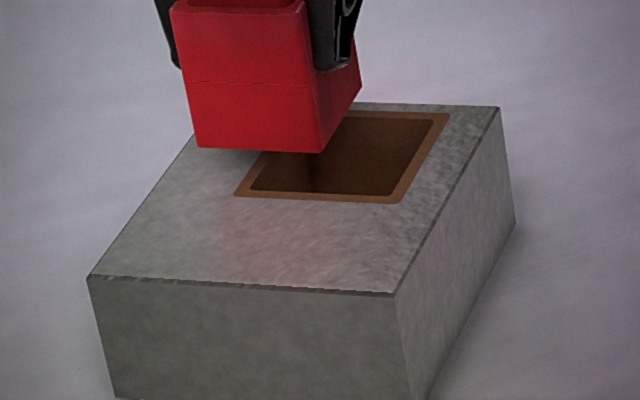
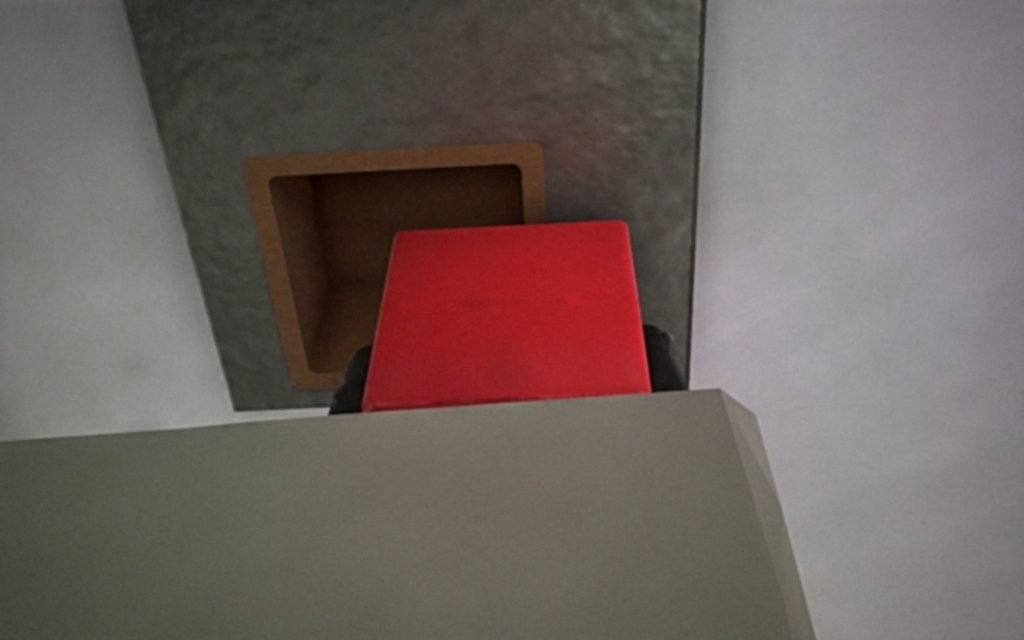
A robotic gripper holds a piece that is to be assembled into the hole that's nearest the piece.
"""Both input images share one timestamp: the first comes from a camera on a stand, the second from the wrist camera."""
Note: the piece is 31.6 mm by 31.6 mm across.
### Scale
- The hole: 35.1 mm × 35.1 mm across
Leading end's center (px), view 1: (280, 115)

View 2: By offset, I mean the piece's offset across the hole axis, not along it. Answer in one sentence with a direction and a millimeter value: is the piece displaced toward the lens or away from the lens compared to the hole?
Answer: It is displaced 1.2 mm away from the lens.

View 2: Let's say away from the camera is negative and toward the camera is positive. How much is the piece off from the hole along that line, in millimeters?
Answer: -1.2 mm
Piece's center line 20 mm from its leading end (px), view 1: (266, 41)
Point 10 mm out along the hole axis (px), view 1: (336, 117)
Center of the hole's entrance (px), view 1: (343, 154)
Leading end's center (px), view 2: (517, 321)

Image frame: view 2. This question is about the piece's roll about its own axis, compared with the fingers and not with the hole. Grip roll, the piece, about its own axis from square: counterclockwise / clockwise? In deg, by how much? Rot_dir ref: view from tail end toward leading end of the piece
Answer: 2° clockwise
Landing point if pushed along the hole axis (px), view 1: (286, 144)
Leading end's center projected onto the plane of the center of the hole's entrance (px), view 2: (517, 289)
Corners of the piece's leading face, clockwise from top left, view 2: (393, 231), (627, 219), (628, 401), (419, 410)
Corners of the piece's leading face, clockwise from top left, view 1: (242, 79), (363, 84), (321, 153), (195, 147)
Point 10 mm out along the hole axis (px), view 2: (402, 315)

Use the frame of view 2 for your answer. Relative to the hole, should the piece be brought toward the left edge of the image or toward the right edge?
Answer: It should be brought toward the left edge.

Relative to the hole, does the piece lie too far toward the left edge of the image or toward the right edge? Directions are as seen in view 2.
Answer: It lies too far toward the right edge.
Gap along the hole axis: 0.0080 m
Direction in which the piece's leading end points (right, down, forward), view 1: [0.15, 0.84, 0.52]
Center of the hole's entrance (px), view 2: (408, 275)
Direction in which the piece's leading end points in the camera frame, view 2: [0.01, -0.58, 0.81]

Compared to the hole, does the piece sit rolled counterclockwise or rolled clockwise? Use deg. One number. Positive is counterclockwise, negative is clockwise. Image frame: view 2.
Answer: 0
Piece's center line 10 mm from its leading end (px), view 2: (516, 364)

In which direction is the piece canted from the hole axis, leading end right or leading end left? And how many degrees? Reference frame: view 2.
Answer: 1° right

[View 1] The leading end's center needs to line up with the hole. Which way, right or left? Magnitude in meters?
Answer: 0.0129 m right

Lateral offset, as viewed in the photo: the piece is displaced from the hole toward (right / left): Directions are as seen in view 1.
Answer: Left

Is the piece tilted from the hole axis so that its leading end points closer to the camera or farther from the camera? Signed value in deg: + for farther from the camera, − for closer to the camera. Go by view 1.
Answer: 1
